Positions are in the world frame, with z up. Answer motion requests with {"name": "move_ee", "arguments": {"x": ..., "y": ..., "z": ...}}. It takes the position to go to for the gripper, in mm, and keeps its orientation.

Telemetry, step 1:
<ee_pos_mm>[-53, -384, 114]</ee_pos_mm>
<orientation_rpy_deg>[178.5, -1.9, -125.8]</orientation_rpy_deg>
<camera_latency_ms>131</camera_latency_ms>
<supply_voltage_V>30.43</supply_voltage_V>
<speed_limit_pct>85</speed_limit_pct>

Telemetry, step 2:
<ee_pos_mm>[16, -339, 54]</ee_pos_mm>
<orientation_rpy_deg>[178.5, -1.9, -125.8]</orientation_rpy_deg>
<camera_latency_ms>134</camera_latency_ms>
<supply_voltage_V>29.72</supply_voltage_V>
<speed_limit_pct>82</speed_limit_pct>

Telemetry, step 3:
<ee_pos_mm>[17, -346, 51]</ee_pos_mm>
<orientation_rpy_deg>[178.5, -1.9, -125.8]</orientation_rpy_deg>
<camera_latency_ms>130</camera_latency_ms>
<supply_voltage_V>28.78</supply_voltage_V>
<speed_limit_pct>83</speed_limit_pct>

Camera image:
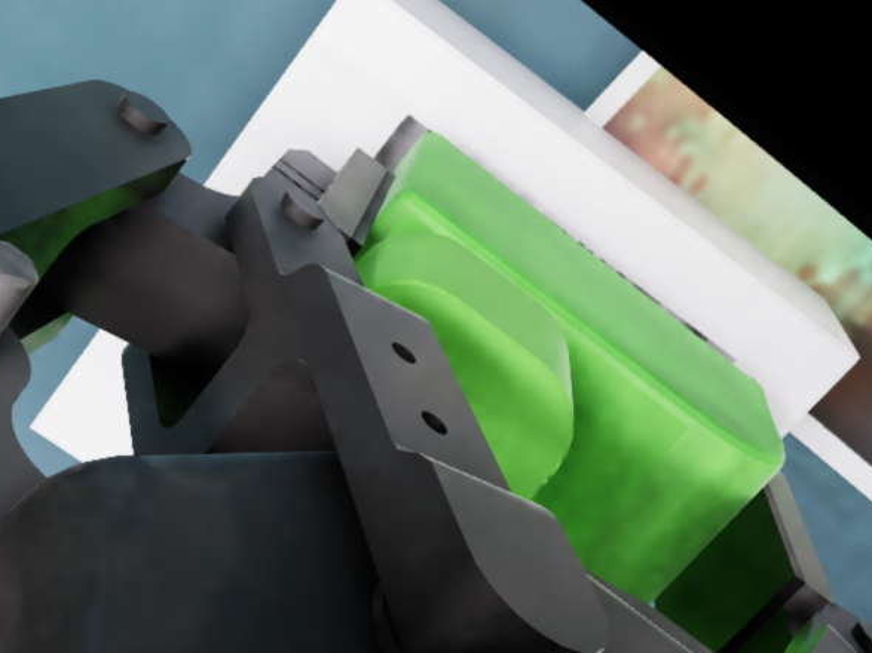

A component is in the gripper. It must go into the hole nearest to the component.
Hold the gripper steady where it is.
{"name": "move_ee", "arguments": {"x": 17, "y": -346, "z": 51}}
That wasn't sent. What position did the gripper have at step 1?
[-53, -384, 114]
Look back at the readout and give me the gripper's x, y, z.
[17, -346, 51]
